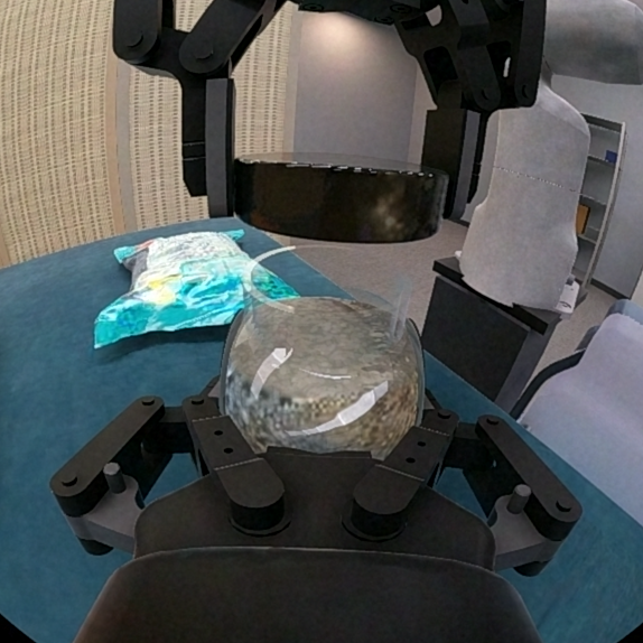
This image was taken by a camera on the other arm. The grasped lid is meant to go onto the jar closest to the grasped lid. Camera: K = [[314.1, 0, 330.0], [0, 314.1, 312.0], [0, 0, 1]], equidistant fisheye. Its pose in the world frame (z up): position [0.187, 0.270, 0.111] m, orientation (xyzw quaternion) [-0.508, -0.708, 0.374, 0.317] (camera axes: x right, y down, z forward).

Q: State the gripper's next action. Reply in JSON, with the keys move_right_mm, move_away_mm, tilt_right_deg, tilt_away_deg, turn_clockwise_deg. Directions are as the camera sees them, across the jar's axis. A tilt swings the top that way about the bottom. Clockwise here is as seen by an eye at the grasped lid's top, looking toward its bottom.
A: {"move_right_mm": -2.1, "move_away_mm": 2.0, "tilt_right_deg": 0, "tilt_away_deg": 0, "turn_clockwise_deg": 0}

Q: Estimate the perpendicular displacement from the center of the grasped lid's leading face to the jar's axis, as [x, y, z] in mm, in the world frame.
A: [-1.4, -2.5, 0.0]

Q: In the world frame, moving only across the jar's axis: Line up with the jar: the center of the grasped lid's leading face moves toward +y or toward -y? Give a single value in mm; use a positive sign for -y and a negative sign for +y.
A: +2.5

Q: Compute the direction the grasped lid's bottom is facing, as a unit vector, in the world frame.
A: [-0.01, 0.00, -1.00]

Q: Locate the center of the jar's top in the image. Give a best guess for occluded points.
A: [327, 272]

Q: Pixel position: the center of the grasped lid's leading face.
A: [338, 211]

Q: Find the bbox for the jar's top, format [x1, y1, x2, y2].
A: [242, 244, 411, 318]

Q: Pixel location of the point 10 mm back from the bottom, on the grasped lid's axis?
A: [340, 180]

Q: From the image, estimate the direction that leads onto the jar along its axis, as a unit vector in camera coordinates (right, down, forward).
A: [-0.07, 0.85, 0.52]

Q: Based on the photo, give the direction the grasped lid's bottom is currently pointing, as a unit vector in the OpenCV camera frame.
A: [-0.06, 0.85, 0.52]

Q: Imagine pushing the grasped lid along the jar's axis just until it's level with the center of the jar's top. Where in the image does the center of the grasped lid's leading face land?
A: [333, 275]
